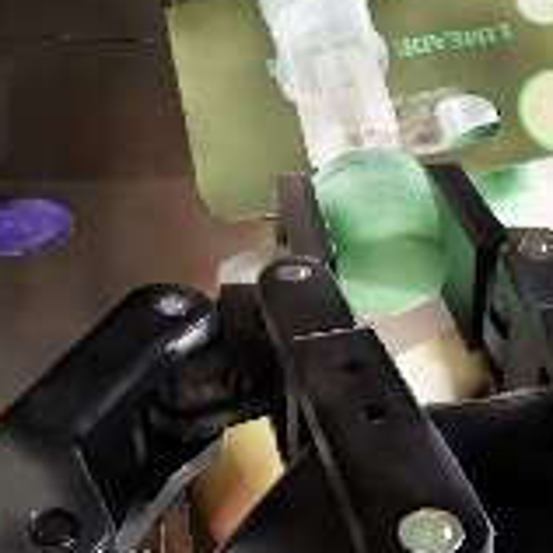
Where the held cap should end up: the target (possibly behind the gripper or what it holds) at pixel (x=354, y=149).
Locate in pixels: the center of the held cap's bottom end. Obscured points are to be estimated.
(365, 193)
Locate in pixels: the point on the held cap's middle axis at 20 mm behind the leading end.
(384, 268)
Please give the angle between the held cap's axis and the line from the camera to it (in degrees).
46 degrees
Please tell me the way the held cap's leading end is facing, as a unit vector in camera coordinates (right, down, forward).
[-0.07, -0.64, 0.77]
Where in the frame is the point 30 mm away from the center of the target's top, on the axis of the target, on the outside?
(389, 284)
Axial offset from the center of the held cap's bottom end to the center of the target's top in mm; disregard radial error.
10.8 mm
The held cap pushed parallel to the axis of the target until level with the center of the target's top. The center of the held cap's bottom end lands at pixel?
(353, 146)
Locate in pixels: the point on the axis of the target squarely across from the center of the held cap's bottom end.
(366, 195)
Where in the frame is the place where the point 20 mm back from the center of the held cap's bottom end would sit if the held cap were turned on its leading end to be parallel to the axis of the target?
(389, 285)
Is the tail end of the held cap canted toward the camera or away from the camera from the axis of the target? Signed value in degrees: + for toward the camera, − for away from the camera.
23
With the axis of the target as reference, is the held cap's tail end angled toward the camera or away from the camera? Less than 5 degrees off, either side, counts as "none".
Toward
